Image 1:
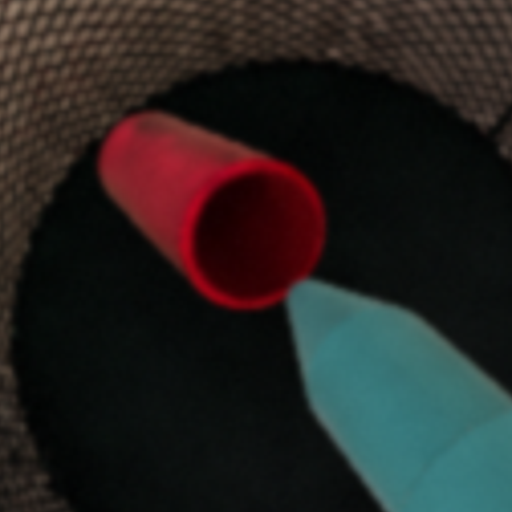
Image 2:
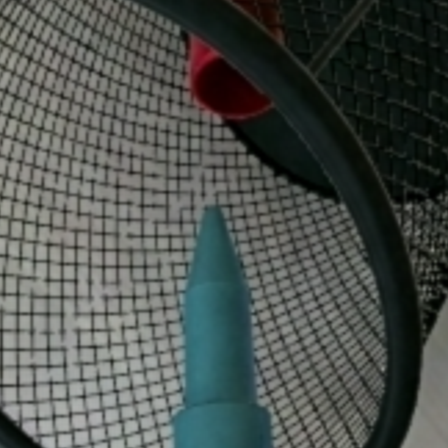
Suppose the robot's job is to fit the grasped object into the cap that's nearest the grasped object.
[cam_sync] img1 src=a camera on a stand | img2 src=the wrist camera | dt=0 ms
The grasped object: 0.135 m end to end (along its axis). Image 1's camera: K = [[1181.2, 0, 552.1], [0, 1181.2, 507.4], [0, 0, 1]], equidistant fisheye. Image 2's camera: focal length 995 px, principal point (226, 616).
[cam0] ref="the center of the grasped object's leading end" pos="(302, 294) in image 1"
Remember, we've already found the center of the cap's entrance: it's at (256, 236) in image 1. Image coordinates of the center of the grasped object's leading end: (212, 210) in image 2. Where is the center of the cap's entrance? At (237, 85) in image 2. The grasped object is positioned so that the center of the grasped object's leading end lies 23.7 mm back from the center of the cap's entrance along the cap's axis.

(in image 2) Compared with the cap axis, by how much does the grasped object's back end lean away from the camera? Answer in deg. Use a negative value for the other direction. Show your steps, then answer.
If it were straight, the grasped object would be seen about 55° from end-on
It's seen about 61° from end-on
Its back end leans 61 - 55 = 6° farther from the camera, so its leading end points closer to the camera
So: 6
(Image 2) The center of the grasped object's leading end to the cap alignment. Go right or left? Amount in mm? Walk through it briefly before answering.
Leading end at (212, 210), cap at (237, 85)
Gap along the axis ≈ 23.7 mm
Pushed straight in, it lands at (209, 87)
Its miss has a component of 28.0 px left
Scale that way ≈ 5.86 px/mm
Offset = 28.0 / 5.86 = 4.8 mm
So: 4.8 mm right
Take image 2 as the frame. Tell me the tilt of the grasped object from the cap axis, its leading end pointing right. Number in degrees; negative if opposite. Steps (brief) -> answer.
Leading end at (212, 210)
30 mm back along its center line: (220, 385)
If it were straight, that would be at (217, 376)
The difference has a component of 3.0 px right
At about 6.23 px/mm, that's 3.0 / 6.23 = 0.5 mm
Its back end leans asin(0.5 / 30) = 1° that way, so its leading end points left
So: -1
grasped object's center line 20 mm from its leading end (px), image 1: (400, 402)
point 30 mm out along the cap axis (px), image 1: (381, 323)
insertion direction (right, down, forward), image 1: [-0.56, -0.43, 0.71]
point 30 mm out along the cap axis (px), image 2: (242, 241)
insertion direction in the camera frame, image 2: [-0.03, -0.97, 0.22]
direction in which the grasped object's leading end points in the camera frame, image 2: [-0.04, -0.99, 0.11]
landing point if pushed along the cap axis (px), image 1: (214, 229)
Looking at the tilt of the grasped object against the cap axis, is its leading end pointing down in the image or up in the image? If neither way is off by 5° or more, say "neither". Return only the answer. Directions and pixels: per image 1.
up
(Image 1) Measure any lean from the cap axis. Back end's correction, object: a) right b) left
a
